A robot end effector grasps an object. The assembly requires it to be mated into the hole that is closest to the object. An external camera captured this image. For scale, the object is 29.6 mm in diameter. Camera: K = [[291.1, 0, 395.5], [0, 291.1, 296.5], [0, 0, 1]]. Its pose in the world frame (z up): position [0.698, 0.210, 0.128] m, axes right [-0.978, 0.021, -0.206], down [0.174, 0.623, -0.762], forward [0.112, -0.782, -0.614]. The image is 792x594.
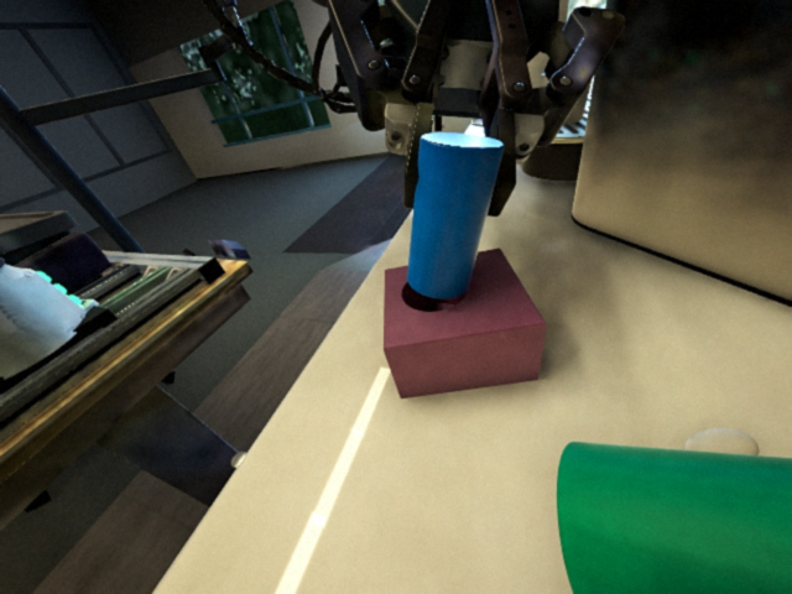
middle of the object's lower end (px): x=437, y=280
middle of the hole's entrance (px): x=434, y=288
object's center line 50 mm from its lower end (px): x=456, y=171
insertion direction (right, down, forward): [0.21, 0.76, 0.61]
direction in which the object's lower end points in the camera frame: [-0.06, 0.79, 0.61]
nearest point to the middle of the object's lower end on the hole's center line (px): x=432, y=279
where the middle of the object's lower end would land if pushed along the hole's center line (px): x=439, y=290
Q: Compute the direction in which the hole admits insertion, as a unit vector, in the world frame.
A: [0.00, 0.00, -1.00]
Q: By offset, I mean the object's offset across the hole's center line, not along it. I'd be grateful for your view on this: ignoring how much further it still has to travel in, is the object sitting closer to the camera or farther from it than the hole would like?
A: closer
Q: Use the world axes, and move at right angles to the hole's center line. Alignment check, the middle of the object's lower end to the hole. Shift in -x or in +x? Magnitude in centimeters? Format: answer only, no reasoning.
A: +x, 0.2 cm
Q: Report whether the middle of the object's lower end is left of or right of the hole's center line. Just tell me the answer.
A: right
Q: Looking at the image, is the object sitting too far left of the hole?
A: No
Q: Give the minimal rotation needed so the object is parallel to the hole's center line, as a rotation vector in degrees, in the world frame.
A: [-1, 15, 0]
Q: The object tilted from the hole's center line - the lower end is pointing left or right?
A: left
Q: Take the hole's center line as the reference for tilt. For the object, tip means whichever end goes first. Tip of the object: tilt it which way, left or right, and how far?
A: 15° to the right
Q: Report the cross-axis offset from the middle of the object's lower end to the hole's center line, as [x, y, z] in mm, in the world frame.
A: [2.2, -2.1, 0.0]
